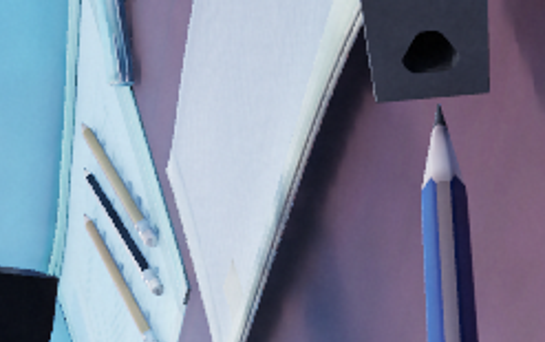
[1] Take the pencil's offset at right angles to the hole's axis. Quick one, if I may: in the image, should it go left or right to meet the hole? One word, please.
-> left
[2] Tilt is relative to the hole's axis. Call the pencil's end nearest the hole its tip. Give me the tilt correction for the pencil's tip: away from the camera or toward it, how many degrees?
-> Toward the camera, 5°
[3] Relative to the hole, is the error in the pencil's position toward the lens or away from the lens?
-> Away from the lens
